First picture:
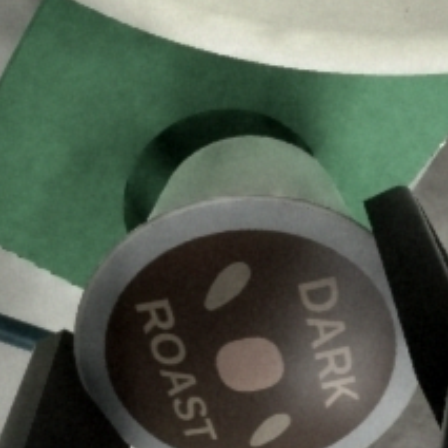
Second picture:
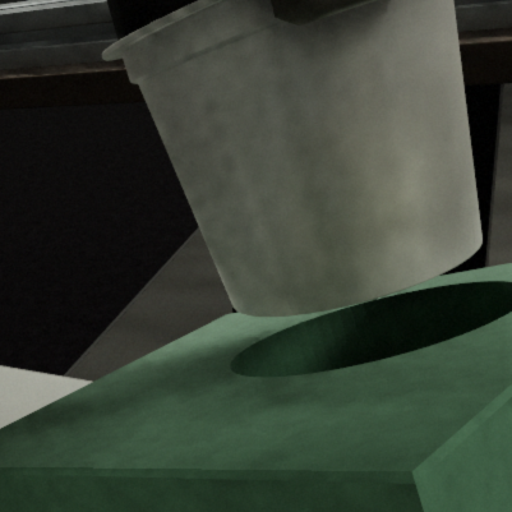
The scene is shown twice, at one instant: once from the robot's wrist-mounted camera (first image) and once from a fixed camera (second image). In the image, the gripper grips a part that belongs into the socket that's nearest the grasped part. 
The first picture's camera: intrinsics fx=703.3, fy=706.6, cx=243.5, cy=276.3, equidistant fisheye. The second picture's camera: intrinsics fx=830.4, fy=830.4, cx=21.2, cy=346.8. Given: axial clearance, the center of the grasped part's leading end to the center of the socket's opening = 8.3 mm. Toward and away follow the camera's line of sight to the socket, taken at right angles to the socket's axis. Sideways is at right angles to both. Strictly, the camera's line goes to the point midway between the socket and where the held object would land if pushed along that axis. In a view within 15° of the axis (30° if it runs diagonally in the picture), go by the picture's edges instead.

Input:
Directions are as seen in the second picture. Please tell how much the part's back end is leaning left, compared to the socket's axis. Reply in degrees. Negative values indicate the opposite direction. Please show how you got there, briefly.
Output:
Leading end at [350, 272]
30 mm back along its center line: [296, 82]
If it were straight, that would be at [294, 84]
The difference has a component of 3.1 px right
At about 7.23 px/mm, that's 3.1 / 7.23 = 0.4 mm
Its back end leans asin(0.4 / 30) = 1° that way, so its leading end points left
Final answer: -1

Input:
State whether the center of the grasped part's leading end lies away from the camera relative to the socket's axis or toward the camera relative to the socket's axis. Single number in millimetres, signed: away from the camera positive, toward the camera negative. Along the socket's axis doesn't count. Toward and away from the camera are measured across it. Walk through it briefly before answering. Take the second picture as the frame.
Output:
The second picture: leading end at [350, 272], socket at [368, 327]
The first picture: leading end at [250, 224], socket at [225, 208]
Let g be the gap along the axis, d the offset away from the second picture's camera, and s the offset to the right in the second picture
s ≈ -0.3 mm
In the second picture it looks 9.0 mm out along the axis: 0.98 g + 0.21 d = 9.0
In the first picture it looks 4.3 mm across the axis (right is positive): 0.98 d - 0.18 s = 4.3
Solving: g = 8.3 mm, d = 4.3 mm
Final answer: 4.3

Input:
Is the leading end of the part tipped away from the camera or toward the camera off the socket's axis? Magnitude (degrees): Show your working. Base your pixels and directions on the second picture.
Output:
If it were straight, the part would be seen about 82° from end-on
It's seen about 76° from end-on
Its back end leans 82 - 76 = 6° toward the camera, so its leading end points away from the camera
Final answer: 6° away
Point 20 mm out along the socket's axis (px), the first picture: [233, 253]
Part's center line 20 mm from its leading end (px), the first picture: [249, 275]
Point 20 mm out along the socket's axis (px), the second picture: [331, 201]
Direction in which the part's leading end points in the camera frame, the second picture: [0.35, 0.91, 0.21]
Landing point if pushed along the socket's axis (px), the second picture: [365, 322]
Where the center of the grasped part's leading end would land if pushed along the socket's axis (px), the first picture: [246, 206]

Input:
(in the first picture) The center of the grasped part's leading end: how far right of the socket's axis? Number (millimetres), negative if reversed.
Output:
4.3

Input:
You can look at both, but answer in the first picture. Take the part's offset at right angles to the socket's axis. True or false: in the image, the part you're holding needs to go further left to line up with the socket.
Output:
True
